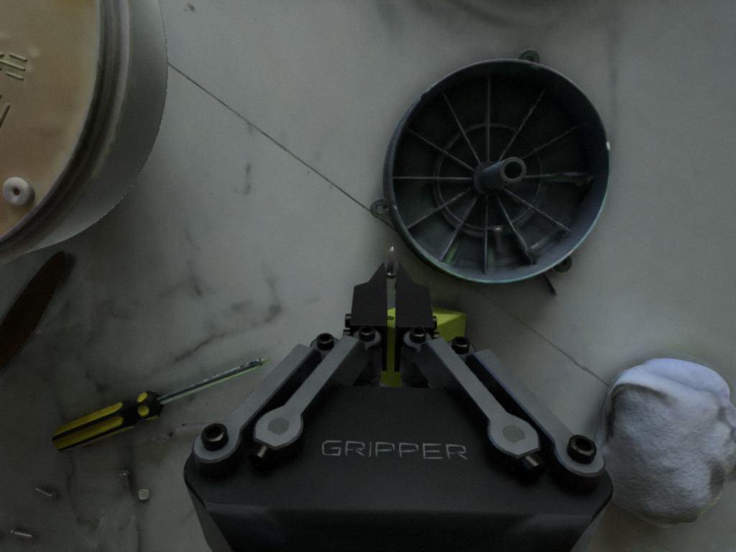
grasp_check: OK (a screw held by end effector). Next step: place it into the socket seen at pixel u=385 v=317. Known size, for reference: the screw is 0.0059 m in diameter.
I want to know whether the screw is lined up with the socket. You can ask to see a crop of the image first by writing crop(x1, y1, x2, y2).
crop(320, 230, 440, 350)
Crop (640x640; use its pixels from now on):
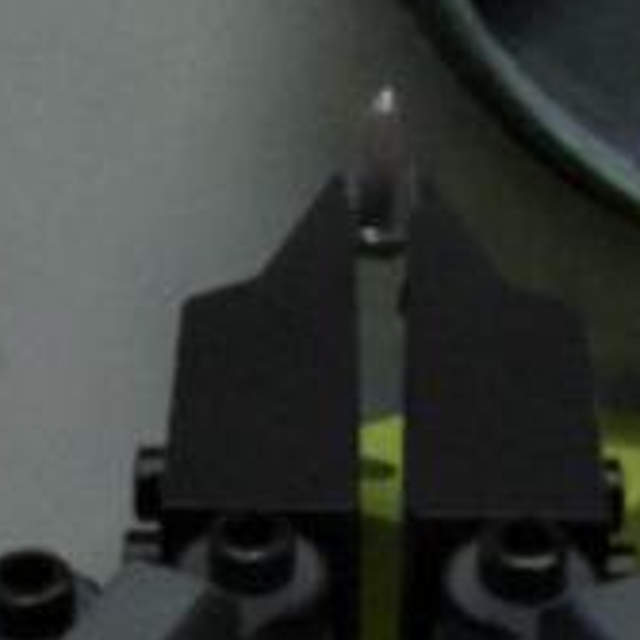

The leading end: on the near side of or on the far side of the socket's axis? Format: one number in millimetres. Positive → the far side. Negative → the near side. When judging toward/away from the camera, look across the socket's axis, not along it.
-8.1

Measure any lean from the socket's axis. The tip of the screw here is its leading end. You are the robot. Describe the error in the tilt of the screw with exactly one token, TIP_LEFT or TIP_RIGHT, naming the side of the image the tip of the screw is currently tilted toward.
TIP_LEFT

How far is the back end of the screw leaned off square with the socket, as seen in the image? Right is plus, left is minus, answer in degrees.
2.2°
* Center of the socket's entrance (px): (352, 467)
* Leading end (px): (369, 258)
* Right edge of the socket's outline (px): (398, 471)
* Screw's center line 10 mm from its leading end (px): (382, 144)
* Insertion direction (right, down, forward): [-0.07, 0.98, 0.16]
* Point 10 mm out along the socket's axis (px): (360, 361)
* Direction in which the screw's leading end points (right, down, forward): [-0.10, 0.99, 0.14]
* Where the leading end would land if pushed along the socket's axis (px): (351, 490)
